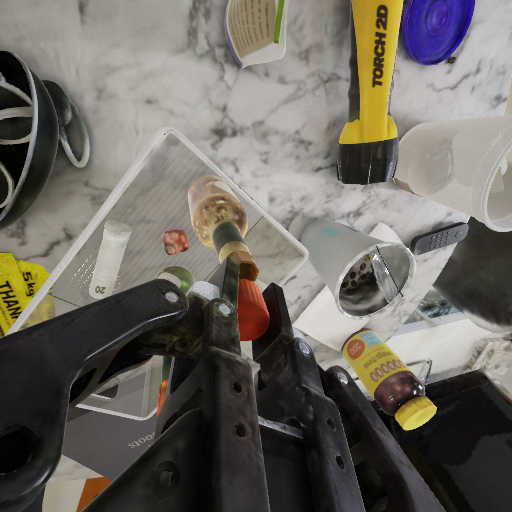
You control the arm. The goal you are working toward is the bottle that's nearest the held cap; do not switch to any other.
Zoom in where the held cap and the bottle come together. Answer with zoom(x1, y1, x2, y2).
zoom(180, 230, 280, 330)
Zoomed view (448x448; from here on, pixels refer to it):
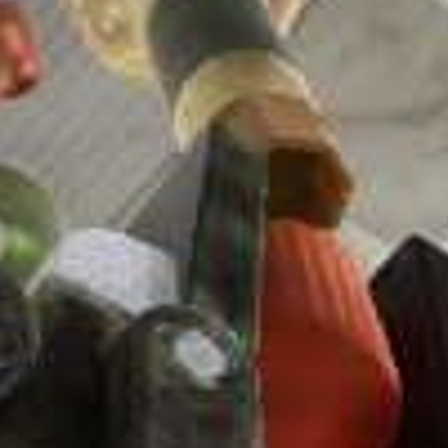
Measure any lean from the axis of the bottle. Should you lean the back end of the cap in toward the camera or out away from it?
away
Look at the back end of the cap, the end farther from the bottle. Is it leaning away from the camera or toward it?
Toward it
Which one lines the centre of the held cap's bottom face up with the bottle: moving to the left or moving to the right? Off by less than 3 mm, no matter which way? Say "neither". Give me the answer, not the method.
Right
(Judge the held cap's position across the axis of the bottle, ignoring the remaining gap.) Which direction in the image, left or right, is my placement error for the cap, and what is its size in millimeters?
Left, 6.3 mm
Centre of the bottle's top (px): [284, 198]
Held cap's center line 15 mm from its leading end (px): [280, 387]
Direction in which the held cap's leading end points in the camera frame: [-0.12, -0.42, 0.90]
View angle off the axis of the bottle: 35°
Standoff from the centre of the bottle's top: 19.0 mm
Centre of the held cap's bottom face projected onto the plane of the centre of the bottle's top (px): [239, 217]
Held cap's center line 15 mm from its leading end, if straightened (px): [302, 391]
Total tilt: 9°
